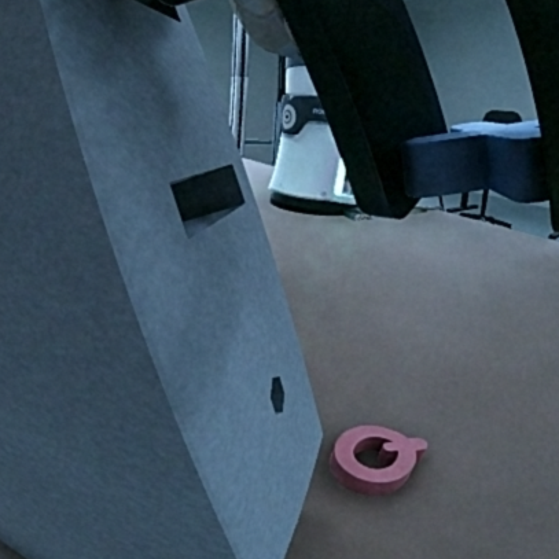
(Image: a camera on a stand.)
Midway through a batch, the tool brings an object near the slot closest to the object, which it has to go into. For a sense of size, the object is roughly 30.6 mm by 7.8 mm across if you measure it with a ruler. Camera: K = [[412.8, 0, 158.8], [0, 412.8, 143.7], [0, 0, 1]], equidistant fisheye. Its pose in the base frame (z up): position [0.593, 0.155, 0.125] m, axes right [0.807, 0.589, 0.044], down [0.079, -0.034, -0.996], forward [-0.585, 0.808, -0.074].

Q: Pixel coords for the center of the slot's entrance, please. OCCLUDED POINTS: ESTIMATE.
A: [214, 194]

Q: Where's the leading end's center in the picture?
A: [403, 169]

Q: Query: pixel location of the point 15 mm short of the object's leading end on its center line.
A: [491, 155]

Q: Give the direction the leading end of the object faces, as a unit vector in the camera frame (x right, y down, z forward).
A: [-0.92, 0.13, 0.37]

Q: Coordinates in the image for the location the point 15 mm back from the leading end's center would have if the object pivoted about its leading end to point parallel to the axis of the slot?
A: [491, 135]

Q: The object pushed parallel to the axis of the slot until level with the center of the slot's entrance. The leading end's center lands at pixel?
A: [203, 232]

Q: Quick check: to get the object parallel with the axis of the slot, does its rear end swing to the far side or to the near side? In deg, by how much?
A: 7° to the near side

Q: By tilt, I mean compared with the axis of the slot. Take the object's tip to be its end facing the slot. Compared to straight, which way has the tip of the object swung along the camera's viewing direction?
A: Toward the camera

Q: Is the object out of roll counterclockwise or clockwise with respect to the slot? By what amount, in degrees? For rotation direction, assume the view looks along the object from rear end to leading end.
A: 4° counterclockwise

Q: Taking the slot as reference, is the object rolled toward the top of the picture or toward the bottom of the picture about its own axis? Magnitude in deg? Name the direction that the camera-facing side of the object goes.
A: 4° down

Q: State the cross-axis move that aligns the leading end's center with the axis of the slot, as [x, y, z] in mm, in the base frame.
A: [-3.4, 9.5, 4.7]

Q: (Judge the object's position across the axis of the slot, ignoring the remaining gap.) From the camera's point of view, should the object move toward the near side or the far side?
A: Toward the far side.

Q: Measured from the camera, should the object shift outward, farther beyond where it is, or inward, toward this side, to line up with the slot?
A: Outward

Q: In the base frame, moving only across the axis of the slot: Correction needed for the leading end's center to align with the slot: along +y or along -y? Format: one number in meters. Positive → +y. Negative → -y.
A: 0.0095

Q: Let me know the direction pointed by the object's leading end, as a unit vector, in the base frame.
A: [-0.95, -0.24, -0.20]
